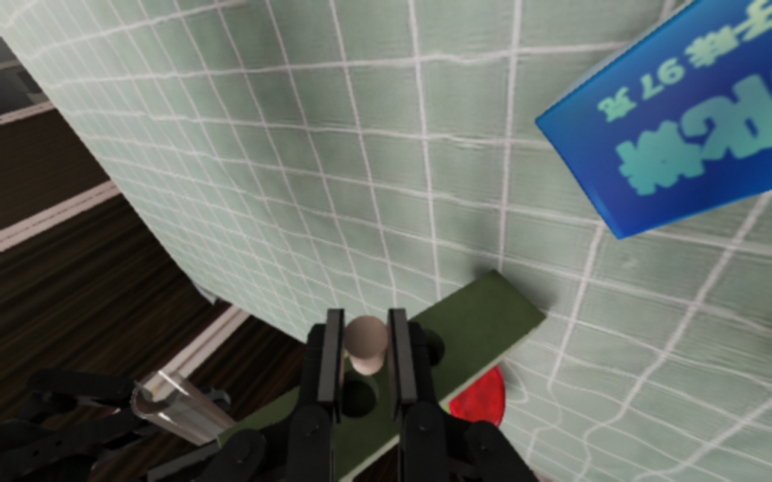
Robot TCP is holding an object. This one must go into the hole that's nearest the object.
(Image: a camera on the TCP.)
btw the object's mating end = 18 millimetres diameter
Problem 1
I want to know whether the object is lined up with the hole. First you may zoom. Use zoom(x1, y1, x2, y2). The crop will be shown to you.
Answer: zoom(280, 290, 460, 470)
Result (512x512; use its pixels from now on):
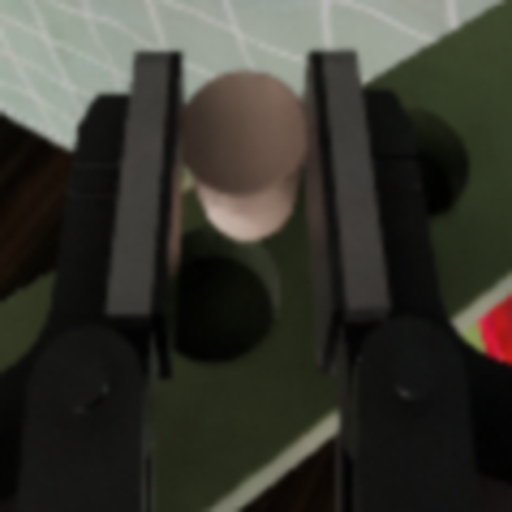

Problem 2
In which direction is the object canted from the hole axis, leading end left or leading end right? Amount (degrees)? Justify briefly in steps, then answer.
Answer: Leading end at [249, 192]
20 mm back along its center line: [244, 146]
If it were straight, that would be at [254, 140]
The difference has a component of 9.4 px left
At about 6.53 px/mm, that's 9.4 / 6.53 = 1.4 mm
Its rear end leans asin(1.4 / 20) = 4° that way, so its leading end points right
Answer: Right, 4°

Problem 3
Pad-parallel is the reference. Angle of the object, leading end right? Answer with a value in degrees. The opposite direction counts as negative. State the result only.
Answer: 3

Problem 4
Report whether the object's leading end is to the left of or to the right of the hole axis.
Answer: Right

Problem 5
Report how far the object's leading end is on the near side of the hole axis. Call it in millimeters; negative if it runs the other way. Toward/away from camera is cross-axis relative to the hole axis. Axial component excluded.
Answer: -12.3

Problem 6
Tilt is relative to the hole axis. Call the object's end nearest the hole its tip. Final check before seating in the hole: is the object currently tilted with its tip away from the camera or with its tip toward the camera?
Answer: It is tilted with its tip 3° away from the camera.

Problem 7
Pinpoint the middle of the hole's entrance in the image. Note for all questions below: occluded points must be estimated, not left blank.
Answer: [214, 290]

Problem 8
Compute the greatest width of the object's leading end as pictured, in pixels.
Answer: 96 px

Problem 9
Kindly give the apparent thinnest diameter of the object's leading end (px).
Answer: 92 px

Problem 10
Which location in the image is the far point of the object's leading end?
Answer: [252, 147]

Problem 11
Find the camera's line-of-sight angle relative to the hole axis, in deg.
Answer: 17°

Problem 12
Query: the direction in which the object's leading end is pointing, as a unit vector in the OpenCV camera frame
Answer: [-0.01, 0.63, 0.77]

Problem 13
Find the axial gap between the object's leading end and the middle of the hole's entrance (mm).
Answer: 12.3 mm

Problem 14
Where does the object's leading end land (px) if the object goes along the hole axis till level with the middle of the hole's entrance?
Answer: [246, 220]
